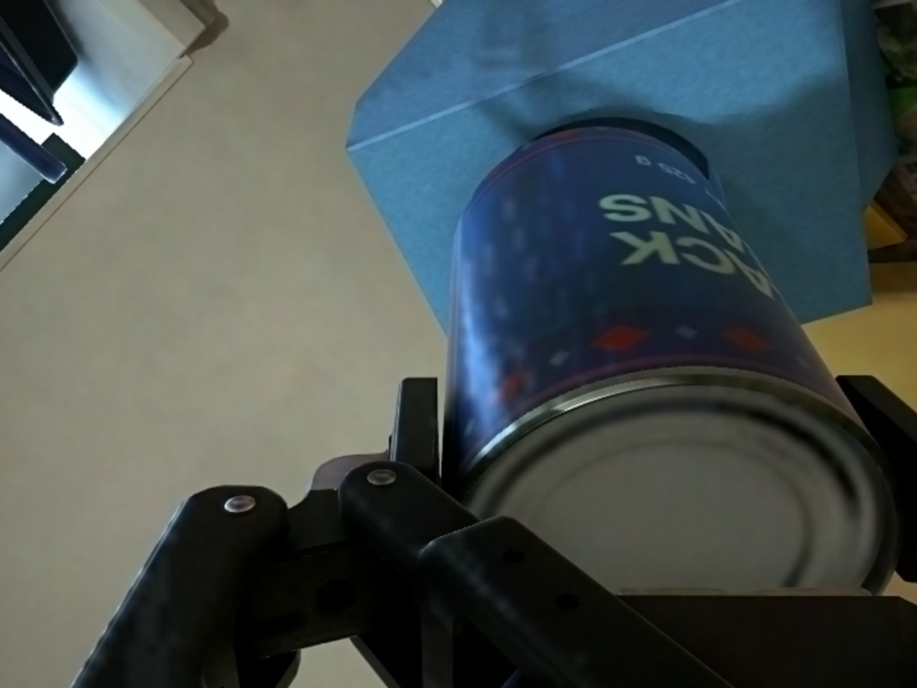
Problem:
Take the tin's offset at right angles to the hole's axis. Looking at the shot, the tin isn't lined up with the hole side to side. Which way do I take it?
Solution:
Right

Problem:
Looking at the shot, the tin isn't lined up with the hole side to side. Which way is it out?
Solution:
Left

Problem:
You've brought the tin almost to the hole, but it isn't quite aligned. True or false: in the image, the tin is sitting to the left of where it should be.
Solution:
True

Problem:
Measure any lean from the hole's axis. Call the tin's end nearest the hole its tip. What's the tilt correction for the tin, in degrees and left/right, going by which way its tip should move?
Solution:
2° right

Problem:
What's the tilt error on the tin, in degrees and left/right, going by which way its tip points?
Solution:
2° left

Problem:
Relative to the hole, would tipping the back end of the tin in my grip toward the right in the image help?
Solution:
No

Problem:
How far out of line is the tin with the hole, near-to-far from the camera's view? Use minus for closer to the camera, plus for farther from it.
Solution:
-13.1 mm

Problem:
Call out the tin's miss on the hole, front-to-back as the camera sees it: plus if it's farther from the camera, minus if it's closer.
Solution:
-13.1 mm

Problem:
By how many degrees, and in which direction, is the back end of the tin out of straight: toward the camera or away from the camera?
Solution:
8°, toward the camera

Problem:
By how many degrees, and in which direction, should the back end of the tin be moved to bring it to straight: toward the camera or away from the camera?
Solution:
8°, away from the camera
